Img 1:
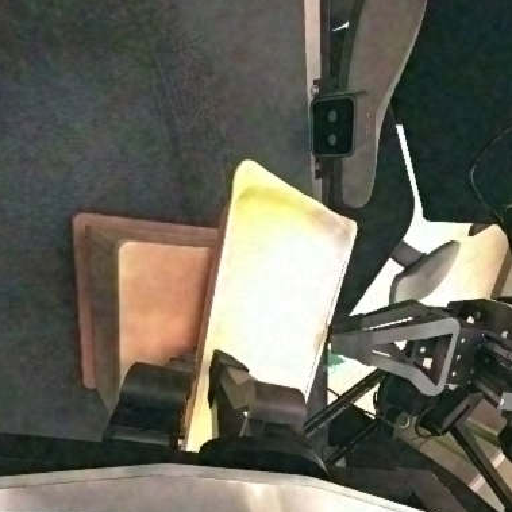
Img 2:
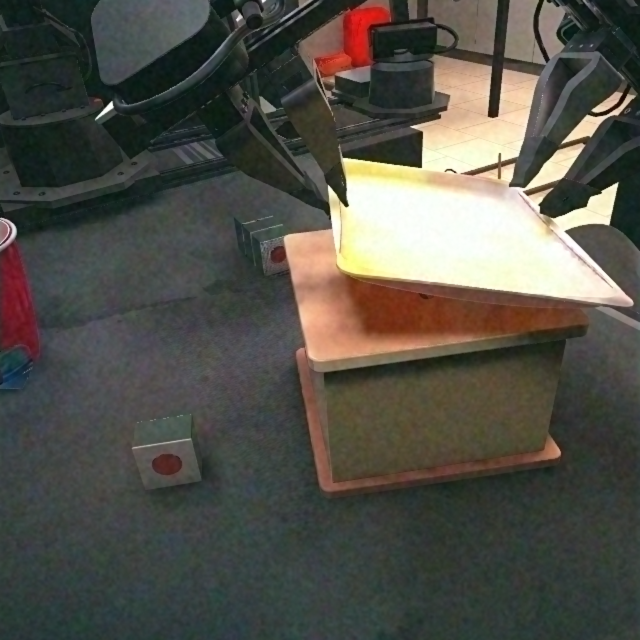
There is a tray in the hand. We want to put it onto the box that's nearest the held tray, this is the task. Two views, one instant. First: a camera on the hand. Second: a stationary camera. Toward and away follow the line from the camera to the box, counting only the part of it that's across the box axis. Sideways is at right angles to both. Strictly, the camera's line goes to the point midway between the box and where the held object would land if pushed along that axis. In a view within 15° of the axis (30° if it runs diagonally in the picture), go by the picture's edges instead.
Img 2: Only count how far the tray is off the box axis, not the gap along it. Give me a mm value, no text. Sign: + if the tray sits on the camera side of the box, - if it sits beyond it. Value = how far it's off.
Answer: -14.2

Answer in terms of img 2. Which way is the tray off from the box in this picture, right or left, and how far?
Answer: Right, 14.8 mm

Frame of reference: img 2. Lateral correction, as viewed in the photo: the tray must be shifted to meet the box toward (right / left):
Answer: Left

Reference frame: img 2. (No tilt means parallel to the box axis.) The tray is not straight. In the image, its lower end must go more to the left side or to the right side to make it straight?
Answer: right

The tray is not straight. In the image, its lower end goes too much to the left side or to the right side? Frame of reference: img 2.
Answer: left

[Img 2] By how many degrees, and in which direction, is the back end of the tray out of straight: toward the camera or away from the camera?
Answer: 6.9°, away from the camera

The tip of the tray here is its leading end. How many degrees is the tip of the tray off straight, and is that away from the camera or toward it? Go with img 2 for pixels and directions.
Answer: 6.9°, toward the camera

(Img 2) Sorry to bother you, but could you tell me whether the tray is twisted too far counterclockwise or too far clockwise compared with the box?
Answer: Clockwise
